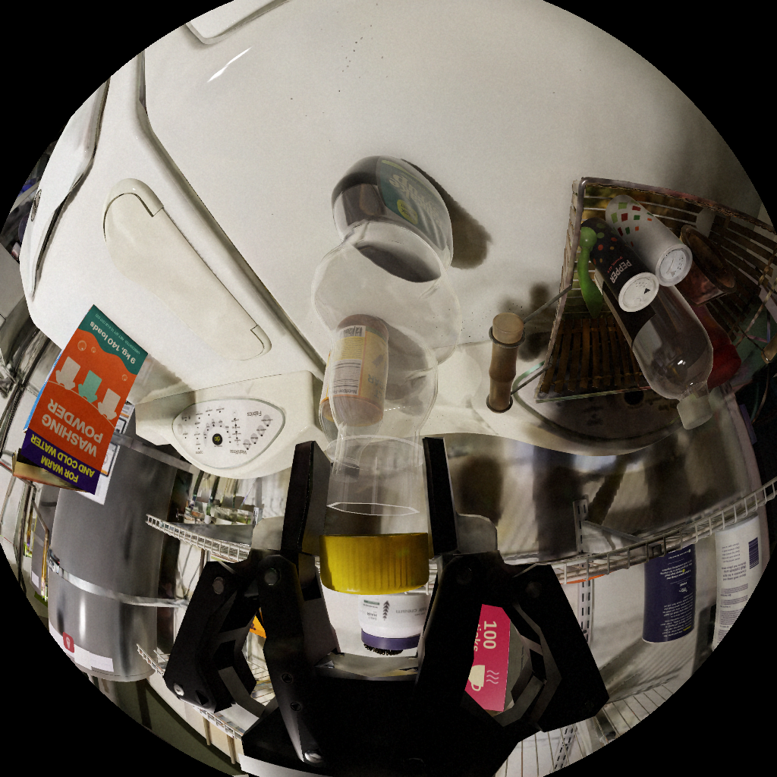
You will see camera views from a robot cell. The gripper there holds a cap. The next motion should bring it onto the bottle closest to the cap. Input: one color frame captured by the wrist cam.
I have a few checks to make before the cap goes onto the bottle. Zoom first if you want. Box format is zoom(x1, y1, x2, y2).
zoom(300, 480, 460, 640)
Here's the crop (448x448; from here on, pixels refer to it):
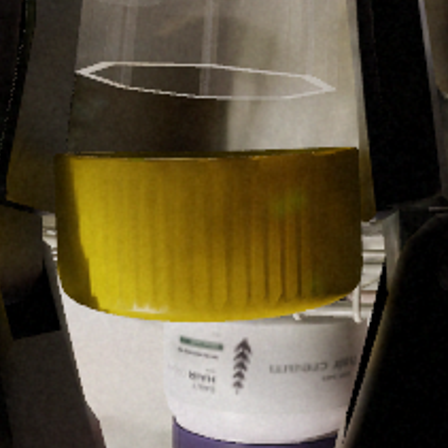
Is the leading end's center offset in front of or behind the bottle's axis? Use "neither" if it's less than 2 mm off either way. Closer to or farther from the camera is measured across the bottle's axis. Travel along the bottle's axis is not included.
behind
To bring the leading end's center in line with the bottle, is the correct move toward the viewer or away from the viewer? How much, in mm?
5 mm toward
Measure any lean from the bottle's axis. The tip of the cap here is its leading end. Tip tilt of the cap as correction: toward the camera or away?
As correction, the tip should be tilted 3° away from the camera.
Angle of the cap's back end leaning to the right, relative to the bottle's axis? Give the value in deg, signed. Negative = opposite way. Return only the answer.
5
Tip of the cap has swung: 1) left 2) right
1
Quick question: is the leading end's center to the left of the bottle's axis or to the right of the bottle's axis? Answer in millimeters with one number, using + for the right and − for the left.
1
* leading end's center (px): (206, 154)
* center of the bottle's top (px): (205, 84)
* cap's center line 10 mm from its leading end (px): (209, 237)
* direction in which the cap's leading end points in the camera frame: [-0.04, -0.88, 0.46]
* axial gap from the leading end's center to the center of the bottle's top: 8 mm
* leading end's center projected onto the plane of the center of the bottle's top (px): (210, 89)
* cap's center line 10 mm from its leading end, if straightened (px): (201, 237)
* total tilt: 6 degrees
